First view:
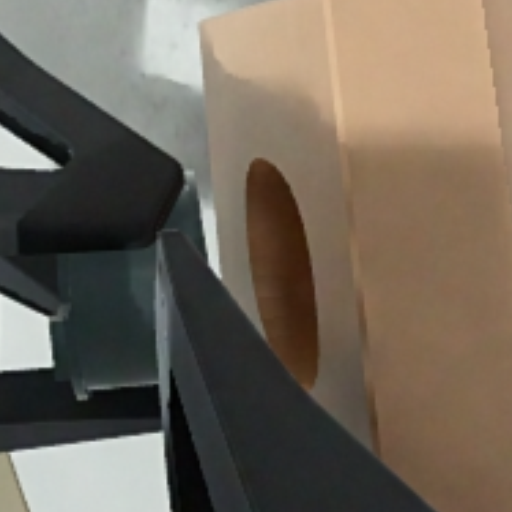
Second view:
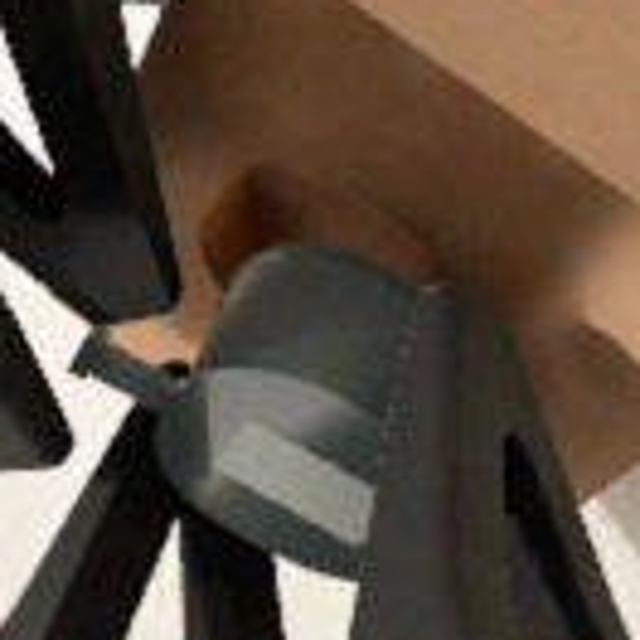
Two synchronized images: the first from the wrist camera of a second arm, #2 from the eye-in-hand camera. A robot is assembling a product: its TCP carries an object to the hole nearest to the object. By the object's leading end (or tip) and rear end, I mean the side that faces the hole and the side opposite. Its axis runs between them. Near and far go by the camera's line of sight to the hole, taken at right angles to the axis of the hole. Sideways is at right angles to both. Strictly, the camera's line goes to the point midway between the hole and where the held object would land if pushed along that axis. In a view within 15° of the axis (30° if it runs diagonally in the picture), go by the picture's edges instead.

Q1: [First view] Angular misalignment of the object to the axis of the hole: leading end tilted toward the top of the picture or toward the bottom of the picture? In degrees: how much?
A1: up, 1 degree
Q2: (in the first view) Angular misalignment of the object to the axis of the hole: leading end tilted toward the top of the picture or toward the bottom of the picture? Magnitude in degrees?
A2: up, 1 degree
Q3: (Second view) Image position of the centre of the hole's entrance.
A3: (323, 279)
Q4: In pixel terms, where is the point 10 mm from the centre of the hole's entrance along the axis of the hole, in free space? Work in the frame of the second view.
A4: (287, 329)
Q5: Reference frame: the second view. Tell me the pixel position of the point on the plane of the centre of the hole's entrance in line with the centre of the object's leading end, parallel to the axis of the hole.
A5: (382, 308)
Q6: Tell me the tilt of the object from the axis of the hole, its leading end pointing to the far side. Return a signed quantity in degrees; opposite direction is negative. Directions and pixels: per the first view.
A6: -9
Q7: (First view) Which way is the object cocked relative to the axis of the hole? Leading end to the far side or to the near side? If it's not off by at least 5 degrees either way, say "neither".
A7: near side
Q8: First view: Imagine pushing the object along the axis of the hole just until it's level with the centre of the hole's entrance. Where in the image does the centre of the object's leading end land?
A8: (263, 266)
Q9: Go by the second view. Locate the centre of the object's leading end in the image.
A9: (355, 351)
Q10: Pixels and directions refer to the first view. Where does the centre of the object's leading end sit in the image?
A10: (208, 270)
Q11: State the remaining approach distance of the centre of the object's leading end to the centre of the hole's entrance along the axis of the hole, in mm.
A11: 8.2 mm
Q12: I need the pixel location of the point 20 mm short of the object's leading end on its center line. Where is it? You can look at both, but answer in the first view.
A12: (75, 283)
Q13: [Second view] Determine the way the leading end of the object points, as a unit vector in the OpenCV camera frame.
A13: [0.29, -0.64, 0.71]
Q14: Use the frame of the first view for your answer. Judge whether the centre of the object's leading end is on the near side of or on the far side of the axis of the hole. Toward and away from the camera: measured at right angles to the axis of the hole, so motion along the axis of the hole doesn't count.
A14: far side
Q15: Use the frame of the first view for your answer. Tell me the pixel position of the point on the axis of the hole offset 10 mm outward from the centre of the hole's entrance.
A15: (206, 271)
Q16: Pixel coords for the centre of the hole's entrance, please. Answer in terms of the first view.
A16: (276, 266)
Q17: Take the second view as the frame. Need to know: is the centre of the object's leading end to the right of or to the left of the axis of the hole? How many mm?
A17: right, 7.9 mm
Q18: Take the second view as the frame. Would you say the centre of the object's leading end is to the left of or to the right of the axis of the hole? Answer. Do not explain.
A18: right
